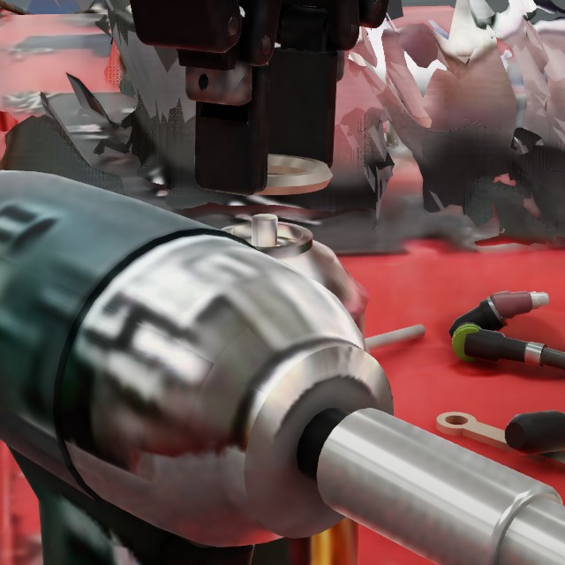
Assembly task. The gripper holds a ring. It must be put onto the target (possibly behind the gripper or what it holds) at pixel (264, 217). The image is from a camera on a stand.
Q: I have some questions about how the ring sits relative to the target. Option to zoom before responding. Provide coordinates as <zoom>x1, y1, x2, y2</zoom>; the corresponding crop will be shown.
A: <zoom>160, 80, 370, 290</zoom>
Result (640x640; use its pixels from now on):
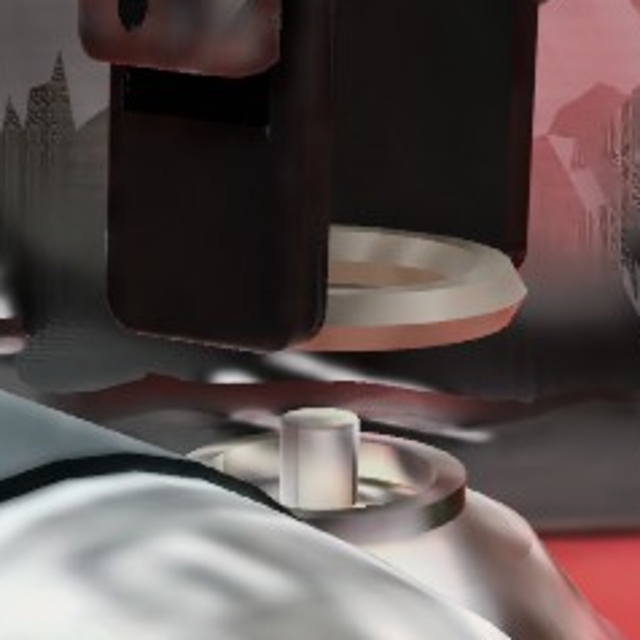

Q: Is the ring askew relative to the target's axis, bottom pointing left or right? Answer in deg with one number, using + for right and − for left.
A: -0.9

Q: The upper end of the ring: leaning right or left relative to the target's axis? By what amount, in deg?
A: 0.9° right

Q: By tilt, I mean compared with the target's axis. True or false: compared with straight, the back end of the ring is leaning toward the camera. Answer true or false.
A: false
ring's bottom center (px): (321, 312)
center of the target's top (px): (319, 419)
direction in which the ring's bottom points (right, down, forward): [-0.02, 0.97, 0.26]
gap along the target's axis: 11.1 mm
